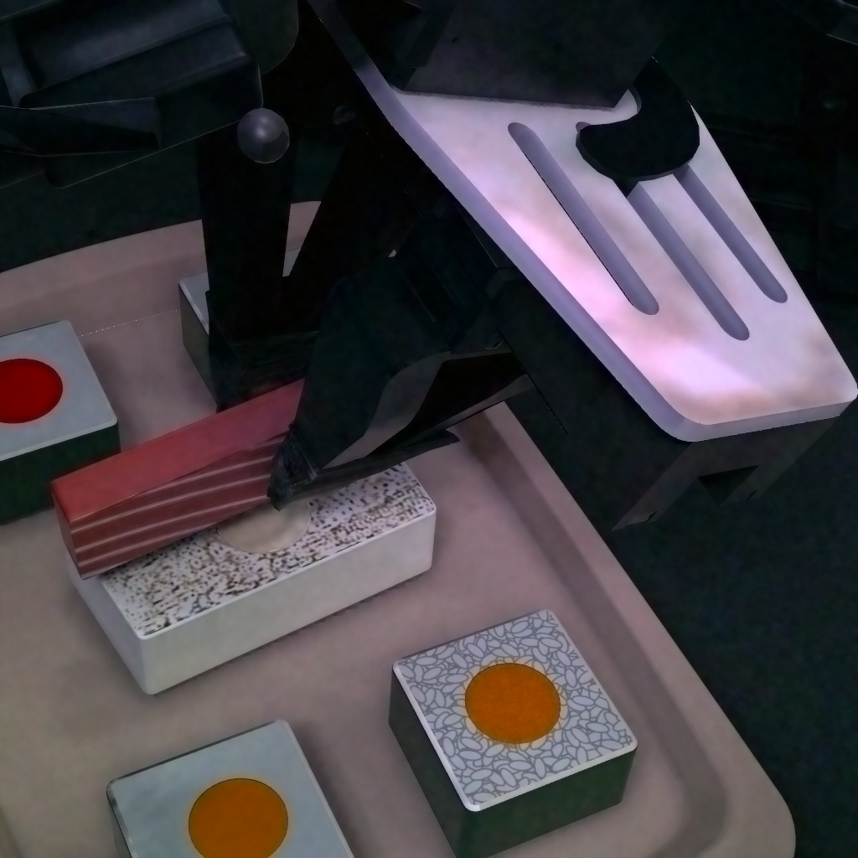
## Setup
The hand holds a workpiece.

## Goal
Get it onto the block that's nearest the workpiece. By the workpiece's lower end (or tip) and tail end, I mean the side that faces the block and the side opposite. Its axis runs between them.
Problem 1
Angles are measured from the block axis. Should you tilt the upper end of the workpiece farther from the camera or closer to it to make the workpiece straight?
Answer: farther

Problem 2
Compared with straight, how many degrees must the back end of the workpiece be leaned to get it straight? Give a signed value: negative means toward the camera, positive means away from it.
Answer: +12°

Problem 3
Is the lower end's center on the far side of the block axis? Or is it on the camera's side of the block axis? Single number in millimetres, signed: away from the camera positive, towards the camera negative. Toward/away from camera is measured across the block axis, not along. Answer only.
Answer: -2.1

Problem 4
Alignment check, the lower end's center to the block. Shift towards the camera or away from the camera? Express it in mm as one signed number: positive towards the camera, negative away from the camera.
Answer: -2.1

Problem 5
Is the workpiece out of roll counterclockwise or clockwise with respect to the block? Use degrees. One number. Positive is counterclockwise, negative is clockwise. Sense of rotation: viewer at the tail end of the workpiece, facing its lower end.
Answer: -1

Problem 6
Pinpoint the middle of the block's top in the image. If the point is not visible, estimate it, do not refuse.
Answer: (253, 512)

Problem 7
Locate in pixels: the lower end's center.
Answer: (246, 488)

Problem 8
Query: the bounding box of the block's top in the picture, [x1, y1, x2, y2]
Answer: [58, 399, 445, 642]

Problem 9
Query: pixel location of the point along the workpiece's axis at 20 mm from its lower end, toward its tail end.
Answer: (243, 438)

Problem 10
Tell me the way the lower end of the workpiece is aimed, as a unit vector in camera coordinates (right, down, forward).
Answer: [-0.07, 0.52, 0.85]

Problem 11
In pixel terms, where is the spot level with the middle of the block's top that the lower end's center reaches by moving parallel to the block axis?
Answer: (247, 520)
